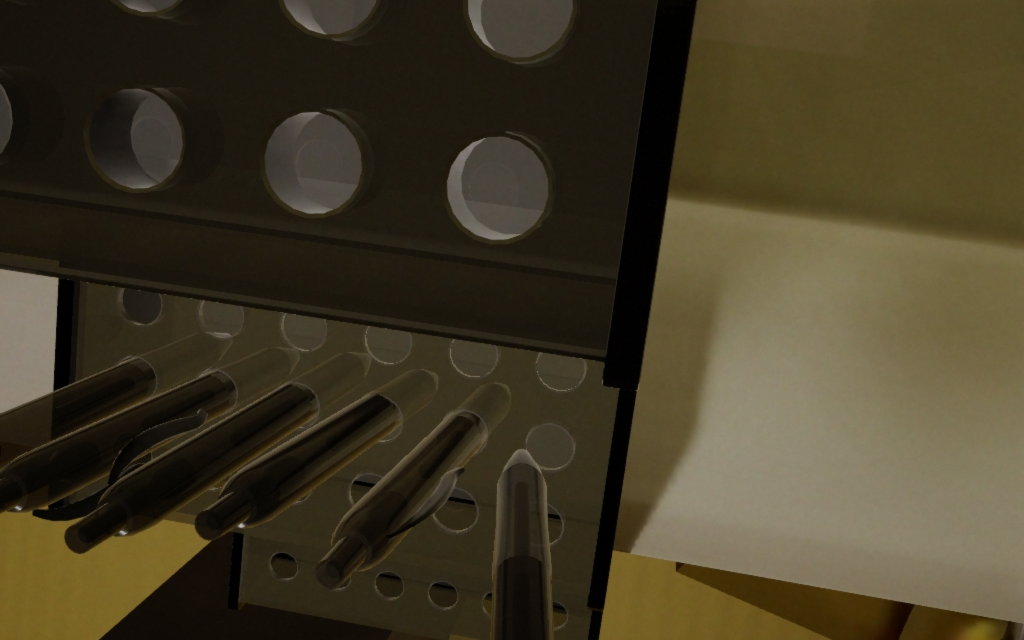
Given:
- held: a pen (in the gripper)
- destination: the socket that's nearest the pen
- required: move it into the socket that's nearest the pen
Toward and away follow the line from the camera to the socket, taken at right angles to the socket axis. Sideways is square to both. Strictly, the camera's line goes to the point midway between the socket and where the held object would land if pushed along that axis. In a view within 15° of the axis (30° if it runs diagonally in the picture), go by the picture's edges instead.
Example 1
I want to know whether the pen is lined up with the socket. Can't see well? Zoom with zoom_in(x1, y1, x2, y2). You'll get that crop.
zoom_in(430, 390, 600, 560)
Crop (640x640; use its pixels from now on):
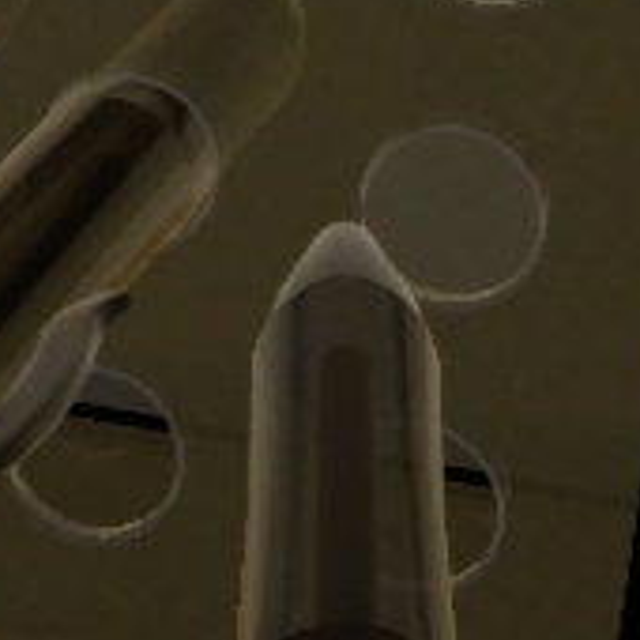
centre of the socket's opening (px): (449, 218)
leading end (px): (345, 243)
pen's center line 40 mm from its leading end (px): (345, 567)
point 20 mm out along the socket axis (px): (413, 313)
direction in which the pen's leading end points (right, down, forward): [0.01, -0.30, 0.95]
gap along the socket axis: 0.63 cm
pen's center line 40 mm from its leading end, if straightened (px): (244, 460)
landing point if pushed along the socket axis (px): (358, 215)

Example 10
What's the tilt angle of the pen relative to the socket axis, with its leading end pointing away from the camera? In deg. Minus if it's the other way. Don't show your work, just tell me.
-5

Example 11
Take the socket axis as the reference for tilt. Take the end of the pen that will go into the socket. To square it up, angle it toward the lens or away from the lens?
Away from the lens

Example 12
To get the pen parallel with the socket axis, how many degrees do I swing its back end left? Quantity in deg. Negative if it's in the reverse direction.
+10

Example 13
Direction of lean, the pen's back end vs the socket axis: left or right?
right

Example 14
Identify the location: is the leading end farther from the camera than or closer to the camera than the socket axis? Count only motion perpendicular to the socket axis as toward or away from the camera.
farther
